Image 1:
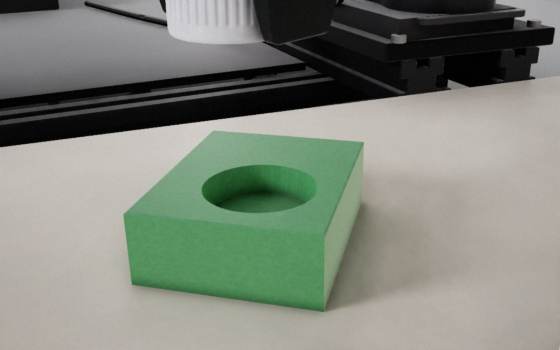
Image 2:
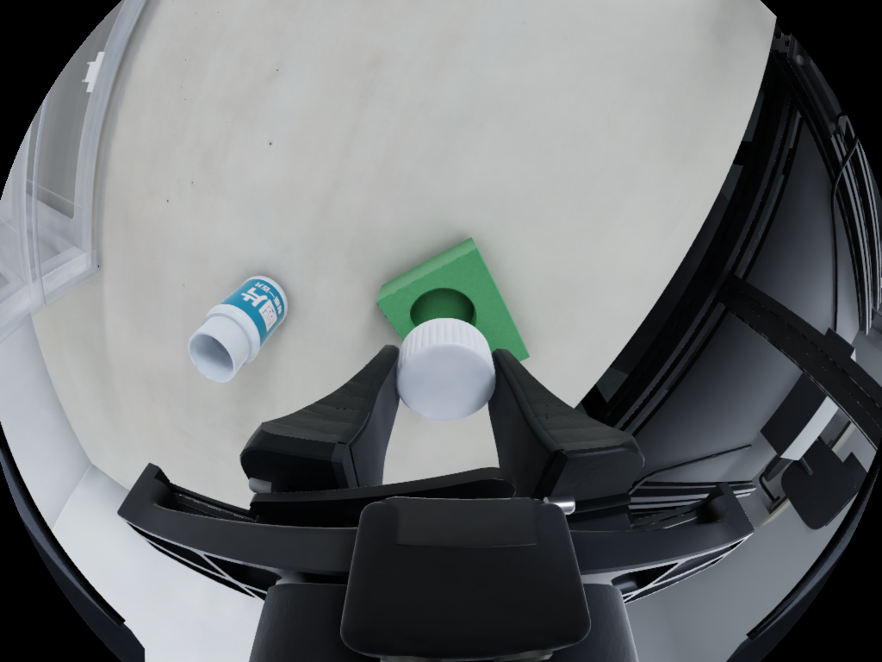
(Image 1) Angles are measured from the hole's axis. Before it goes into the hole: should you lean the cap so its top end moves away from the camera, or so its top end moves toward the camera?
away
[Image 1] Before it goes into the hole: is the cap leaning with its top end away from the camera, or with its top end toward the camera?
toward
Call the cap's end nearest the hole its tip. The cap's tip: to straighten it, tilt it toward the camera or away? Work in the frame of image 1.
Toward, by 1.6°.
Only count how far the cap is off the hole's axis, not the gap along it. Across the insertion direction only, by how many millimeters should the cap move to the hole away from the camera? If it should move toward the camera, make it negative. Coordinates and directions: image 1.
+8.2 mm
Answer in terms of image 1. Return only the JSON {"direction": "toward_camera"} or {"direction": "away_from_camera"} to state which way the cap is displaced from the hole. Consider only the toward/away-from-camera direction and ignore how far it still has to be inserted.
{"direction": "toward_camera"}
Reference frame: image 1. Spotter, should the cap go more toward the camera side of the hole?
No
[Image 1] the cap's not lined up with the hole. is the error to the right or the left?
to the left
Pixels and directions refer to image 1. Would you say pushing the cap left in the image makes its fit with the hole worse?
Yes
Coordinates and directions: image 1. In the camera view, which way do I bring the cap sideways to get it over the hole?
To the right
